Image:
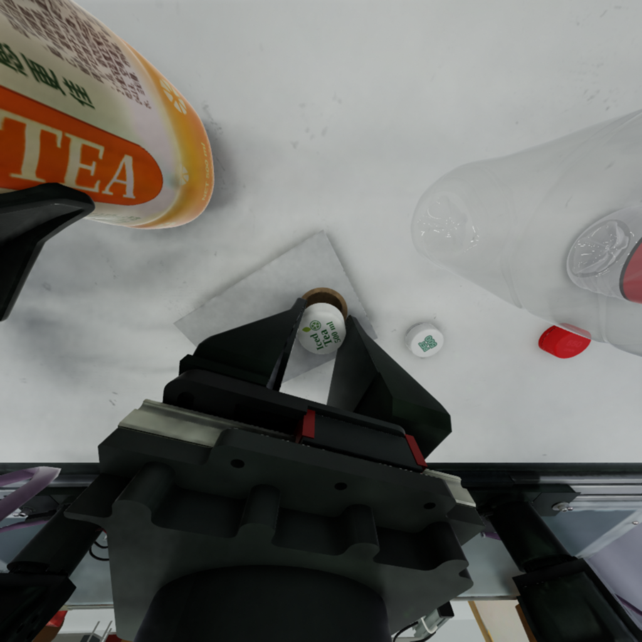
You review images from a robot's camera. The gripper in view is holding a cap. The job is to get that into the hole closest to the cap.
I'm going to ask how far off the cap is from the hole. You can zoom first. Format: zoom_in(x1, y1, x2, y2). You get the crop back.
zoom_in(270, 280, 370, 380)
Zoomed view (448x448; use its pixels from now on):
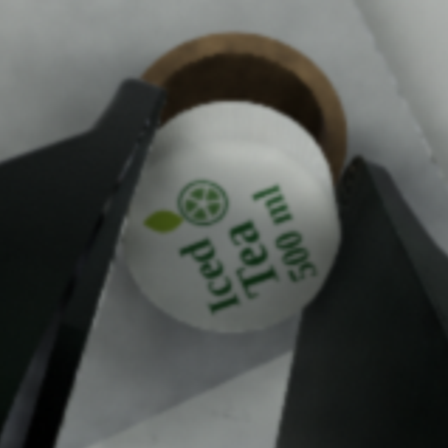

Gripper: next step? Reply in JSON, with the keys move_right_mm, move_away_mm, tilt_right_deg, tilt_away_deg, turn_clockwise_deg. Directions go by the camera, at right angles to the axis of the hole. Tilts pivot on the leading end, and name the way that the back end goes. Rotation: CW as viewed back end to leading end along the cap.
{"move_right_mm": 0.7, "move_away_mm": -2.2, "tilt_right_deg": 2, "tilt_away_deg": 1, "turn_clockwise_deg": 0}
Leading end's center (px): (231, 197)
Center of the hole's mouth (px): (233, 144)
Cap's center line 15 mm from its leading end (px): (230, 243)
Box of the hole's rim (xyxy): [139, 53, 326, 228]
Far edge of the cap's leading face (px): (236, 284)
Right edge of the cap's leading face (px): (332, 192)
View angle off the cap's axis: 24.6°
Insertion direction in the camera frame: [-0.02, -0.41, 0.91]
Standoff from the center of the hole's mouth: 15.8 mm
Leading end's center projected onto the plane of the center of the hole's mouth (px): (229, 157)
